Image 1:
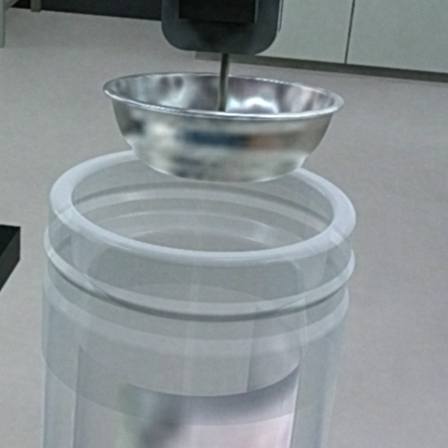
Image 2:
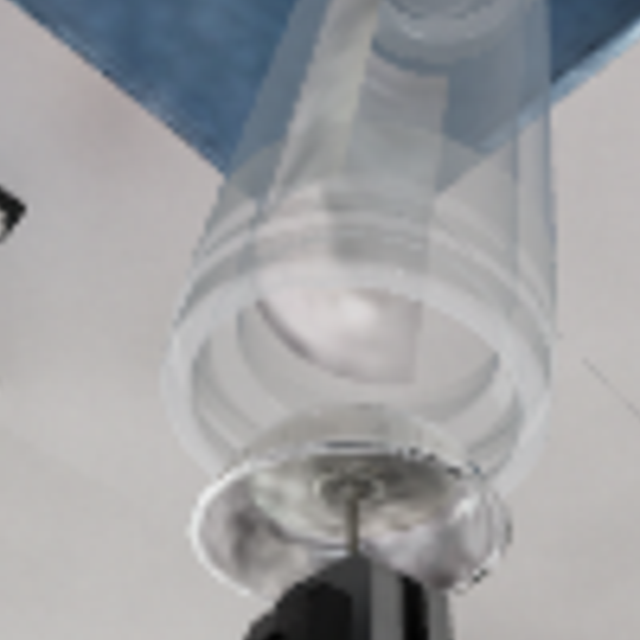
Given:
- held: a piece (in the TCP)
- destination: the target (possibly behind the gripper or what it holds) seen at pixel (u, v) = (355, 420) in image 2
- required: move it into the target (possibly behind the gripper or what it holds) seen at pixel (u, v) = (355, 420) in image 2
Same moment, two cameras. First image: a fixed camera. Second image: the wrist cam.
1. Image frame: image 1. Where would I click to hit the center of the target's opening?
(202, 196)

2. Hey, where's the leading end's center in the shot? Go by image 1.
(216, 165)

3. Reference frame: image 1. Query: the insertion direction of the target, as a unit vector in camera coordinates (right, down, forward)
[-0.04, 0.87, 0.49]

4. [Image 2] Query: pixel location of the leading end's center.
(352, 462)

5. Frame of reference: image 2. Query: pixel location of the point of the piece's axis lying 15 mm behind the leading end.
(352, 543)

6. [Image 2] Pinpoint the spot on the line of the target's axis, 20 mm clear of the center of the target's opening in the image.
(340, 520)

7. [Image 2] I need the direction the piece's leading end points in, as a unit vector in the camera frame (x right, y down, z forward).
[-0.04, -0.81, 0.58]

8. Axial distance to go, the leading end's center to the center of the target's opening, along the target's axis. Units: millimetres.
6.0 mm

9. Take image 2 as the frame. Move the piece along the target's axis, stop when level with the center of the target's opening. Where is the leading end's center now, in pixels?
(356, 434)

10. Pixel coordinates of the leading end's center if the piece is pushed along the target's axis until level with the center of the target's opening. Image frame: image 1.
(214, 193)

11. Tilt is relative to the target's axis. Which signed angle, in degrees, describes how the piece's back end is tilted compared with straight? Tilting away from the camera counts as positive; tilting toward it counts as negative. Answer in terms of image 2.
+4°

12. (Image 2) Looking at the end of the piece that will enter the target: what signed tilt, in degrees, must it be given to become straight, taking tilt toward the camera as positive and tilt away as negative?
-4°

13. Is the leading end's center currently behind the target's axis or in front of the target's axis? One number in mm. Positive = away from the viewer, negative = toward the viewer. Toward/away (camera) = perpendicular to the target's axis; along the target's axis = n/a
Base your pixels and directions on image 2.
3.2

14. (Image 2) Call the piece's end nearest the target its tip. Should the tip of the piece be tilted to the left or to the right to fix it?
The tip should be tilted to the right.

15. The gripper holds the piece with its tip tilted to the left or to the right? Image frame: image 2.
The tip is tilted to the left.

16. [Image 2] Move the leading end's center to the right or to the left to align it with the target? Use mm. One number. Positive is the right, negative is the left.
-0.5

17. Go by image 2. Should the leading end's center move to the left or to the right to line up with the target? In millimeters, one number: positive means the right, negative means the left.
-0.5

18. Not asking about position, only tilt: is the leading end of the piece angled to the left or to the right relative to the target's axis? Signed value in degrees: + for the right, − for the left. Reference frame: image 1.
0

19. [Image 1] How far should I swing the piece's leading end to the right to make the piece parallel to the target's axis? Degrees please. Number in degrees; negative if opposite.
0
